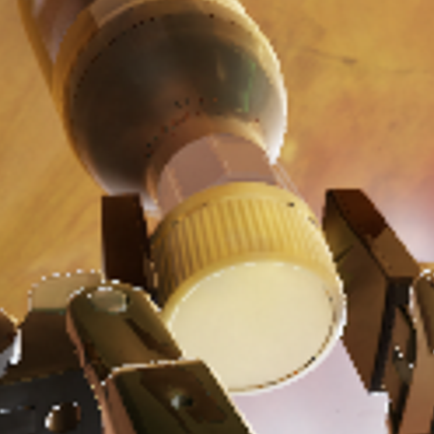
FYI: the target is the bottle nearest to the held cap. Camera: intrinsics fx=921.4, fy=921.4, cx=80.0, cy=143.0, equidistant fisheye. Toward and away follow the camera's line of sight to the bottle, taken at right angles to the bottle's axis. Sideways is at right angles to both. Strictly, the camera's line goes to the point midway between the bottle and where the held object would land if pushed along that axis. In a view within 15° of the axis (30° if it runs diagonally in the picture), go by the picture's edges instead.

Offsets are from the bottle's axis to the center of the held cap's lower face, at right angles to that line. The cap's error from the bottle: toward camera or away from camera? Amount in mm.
Toward camera, 2 mm.
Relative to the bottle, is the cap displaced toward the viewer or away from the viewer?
Toward the viewer
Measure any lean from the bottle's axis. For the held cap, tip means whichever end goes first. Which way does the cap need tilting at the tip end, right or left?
Left
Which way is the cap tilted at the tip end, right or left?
Right
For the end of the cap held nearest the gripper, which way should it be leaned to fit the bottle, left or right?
right
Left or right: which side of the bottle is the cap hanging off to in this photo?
left
